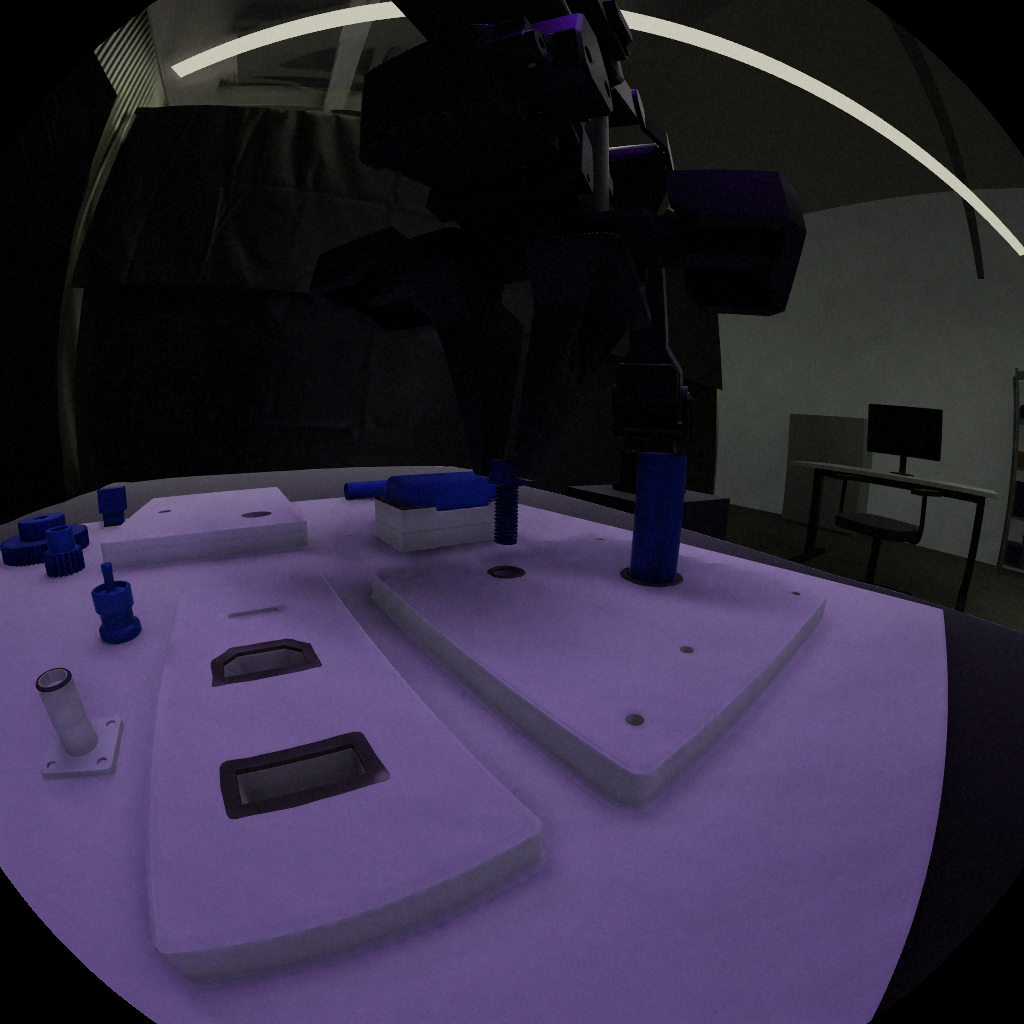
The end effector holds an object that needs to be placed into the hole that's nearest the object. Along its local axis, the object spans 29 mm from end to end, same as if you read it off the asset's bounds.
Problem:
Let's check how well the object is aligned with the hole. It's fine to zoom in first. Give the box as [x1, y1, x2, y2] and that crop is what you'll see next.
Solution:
[420, 460, 580, 620]
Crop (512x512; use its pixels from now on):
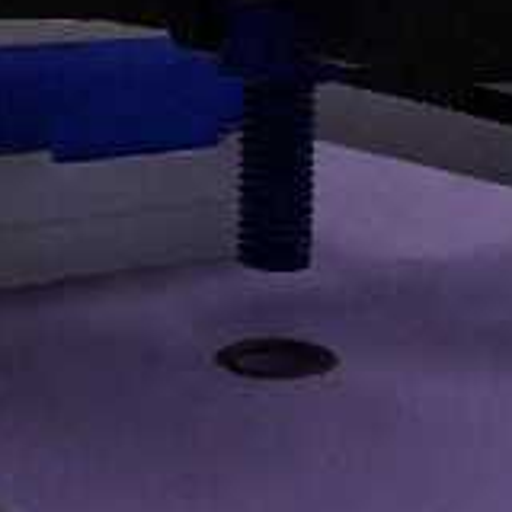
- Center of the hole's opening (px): (276,357)
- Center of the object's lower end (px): (273,264)
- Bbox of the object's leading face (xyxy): [236, 255, 311, 273]
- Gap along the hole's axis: 8 mm
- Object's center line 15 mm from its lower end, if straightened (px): (276,128)
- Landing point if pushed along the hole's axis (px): (272,331)
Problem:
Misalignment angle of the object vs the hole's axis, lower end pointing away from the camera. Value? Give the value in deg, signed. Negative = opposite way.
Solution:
-1
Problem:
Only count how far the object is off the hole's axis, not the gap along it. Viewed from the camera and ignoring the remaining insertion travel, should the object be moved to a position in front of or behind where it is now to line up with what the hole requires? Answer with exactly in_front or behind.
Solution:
in_front
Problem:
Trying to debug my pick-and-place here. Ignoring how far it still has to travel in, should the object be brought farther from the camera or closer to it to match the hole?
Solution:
Closer
